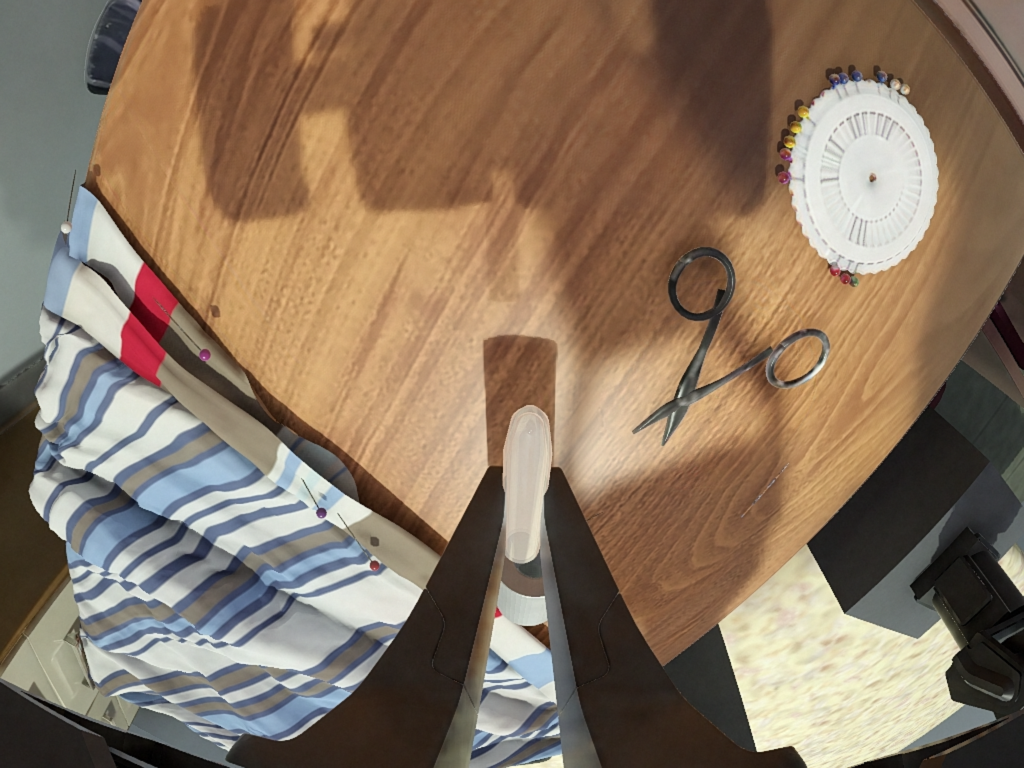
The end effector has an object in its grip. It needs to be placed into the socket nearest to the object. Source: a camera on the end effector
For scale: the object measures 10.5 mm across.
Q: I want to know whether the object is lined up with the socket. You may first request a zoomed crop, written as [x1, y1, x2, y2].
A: [430, 460, 570, 600]
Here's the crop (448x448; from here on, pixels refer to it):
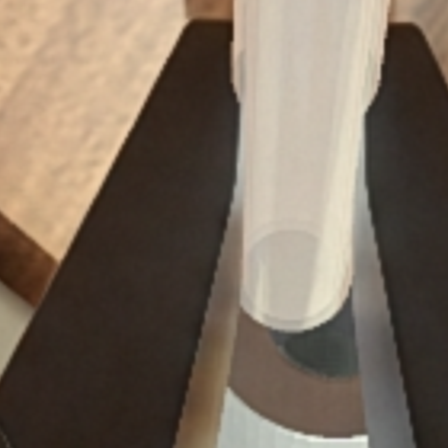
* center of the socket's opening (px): (336, 310)
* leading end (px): (291, 274)
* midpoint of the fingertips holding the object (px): (291, 58)
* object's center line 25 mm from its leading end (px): (299, 167)
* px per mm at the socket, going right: 10.5
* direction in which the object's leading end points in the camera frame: [-0.01, 0.60, 0.80]
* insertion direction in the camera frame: [-0.02, 0.61, 0.79]
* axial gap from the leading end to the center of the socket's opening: 12.6 mm
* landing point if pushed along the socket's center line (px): (286, 317)
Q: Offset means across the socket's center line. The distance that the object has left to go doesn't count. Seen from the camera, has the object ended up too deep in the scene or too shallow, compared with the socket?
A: Too shallow
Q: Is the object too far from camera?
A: No
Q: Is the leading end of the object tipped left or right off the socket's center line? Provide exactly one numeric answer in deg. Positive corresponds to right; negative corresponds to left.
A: 0
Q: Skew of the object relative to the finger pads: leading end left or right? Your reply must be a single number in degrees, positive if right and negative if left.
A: -1
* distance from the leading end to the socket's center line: 4.7 mm
